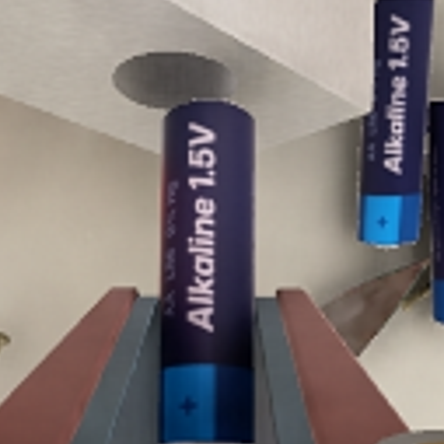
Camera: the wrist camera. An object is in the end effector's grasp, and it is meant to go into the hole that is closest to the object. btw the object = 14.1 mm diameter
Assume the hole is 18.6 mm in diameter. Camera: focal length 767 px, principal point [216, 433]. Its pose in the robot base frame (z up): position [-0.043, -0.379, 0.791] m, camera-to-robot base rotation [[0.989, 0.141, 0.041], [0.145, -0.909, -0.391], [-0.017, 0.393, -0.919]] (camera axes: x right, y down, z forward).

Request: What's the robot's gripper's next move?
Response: Swing the object's tail end 6° away from the camera, pivoting on its leading end. Shift the object 5.2 mm left. Then push it straight in.

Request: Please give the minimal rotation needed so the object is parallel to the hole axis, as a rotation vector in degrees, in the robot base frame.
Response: [6, 0, -1]

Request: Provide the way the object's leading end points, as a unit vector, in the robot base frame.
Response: [-0.13, 0.86, -0.50]

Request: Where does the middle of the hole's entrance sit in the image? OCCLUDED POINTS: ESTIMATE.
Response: [175, 83]

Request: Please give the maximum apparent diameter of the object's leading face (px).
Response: 94 px

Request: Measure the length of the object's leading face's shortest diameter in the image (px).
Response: 49 px

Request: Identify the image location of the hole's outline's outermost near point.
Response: [174, 51]

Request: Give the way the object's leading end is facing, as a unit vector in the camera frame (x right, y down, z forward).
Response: [0.01, -0.99, 0.12]

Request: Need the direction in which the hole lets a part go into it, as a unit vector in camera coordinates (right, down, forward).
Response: [0.03, -1.00, 0.02]

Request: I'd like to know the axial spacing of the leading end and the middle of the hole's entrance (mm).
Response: 5.7 mm

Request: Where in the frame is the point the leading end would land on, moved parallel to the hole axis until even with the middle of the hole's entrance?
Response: [209, 85]
